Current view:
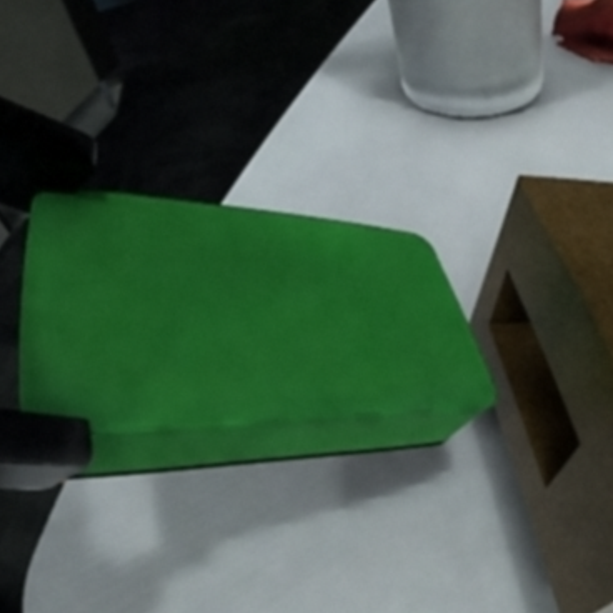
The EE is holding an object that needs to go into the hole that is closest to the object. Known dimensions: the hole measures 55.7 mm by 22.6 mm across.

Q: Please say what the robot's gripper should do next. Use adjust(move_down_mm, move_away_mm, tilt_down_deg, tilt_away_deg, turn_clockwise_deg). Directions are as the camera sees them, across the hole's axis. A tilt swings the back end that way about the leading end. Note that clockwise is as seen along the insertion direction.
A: adjust(11.4, -12.7, 3, 24, -7)
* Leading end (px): (442, 335)
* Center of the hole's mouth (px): (527, 373)
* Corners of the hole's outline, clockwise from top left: (507, 268), (580, 444), (545, 489), (487, 322)
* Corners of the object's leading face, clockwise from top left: (432, 241), (502, 397), (451, 435), (393, 287)
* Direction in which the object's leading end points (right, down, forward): [0.79, 0.01, 0.61]
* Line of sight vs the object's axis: 49°
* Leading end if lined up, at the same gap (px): (459, 379)
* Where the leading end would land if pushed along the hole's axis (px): (505, 332)
